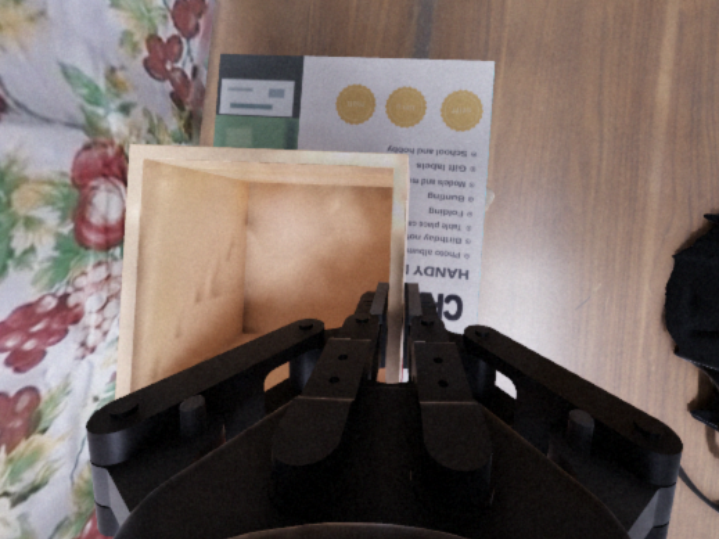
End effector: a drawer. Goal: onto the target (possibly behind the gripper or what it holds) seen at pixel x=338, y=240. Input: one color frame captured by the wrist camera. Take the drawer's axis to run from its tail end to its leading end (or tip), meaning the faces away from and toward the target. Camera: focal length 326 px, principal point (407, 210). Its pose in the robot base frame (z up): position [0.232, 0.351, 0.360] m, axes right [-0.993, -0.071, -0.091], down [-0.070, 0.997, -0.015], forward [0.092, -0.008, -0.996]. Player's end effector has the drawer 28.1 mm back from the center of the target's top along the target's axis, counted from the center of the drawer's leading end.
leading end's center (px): (322, 266)
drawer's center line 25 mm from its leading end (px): (310, 272)
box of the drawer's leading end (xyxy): [232, 173, 410, 361]
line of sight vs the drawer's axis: 17°
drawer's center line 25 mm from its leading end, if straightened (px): (307, 273)
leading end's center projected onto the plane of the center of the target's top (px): (335, 260)
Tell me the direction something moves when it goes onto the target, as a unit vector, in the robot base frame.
[0.00, 0.00, -1.00]
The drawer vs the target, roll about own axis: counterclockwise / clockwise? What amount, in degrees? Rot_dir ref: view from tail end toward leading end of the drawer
2° counterclockwise
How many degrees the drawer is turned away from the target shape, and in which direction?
2° counterclockwise
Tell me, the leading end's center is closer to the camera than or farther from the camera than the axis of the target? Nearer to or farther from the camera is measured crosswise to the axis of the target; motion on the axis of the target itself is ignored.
farther
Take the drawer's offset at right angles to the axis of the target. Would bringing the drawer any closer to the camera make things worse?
No
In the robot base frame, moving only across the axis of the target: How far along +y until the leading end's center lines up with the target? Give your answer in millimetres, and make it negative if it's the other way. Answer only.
-16
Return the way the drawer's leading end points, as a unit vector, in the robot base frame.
[0.08, 0.01, -1.00]
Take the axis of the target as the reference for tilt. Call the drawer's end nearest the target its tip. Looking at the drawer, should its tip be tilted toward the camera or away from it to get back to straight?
toward
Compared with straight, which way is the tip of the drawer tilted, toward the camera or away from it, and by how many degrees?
Away from the camera, 4°
